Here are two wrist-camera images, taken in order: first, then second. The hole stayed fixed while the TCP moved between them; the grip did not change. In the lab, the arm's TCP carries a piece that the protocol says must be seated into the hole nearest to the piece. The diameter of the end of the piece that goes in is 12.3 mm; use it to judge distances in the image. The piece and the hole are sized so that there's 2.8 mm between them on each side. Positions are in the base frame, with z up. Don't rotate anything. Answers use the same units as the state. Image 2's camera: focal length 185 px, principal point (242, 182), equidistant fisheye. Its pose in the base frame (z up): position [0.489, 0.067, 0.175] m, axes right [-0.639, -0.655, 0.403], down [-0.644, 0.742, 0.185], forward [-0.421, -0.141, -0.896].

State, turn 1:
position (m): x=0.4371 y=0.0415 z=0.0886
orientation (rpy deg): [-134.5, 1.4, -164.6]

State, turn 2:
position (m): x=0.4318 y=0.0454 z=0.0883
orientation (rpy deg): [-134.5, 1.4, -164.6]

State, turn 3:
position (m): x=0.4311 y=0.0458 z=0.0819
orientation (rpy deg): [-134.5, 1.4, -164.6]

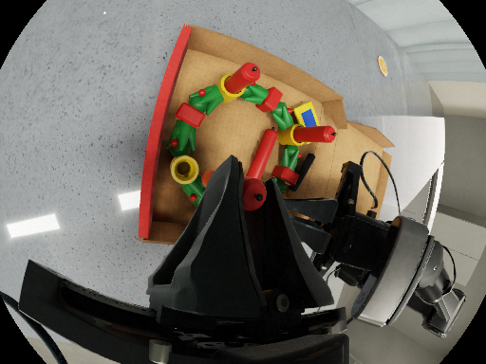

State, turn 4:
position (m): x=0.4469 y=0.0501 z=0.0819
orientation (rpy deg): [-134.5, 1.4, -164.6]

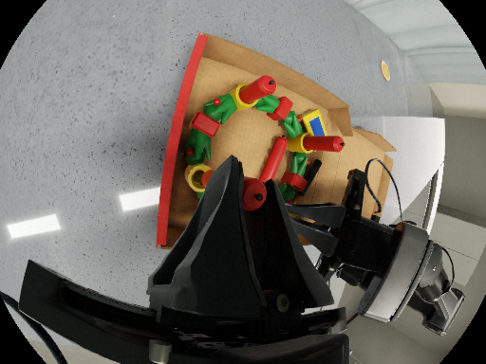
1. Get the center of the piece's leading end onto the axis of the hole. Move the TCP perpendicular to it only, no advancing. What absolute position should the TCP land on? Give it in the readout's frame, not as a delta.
x=0.4501 y=0.0540 z=0.0819
